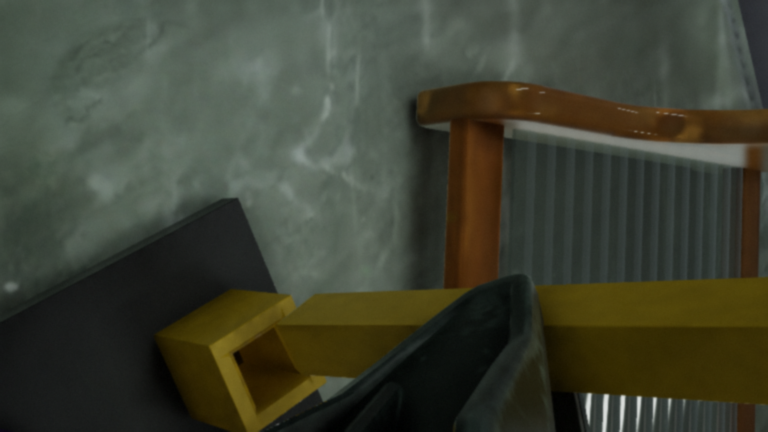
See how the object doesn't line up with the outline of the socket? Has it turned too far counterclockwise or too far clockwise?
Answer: counterclockwise
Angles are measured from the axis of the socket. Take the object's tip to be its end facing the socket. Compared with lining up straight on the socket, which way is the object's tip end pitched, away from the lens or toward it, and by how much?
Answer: Toward the lens, 3°
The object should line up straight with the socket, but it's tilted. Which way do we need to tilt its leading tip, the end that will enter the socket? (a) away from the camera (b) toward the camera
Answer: a
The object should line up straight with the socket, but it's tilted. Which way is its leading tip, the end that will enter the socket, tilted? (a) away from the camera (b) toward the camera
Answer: b
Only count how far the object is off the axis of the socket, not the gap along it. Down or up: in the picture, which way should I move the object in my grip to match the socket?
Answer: down
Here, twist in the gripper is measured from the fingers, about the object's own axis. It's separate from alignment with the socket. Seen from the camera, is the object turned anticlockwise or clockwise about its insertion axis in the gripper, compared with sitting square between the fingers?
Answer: Clockwise
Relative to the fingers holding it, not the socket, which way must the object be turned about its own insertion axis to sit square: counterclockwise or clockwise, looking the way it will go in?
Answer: Counterclockwise
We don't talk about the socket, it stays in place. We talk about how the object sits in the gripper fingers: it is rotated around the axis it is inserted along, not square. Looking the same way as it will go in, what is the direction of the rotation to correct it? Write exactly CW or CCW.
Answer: CCW
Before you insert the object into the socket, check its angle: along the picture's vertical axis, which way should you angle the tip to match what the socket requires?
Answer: Up
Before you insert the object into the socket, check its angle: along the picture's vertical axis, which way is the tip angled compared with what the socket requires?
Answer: Down
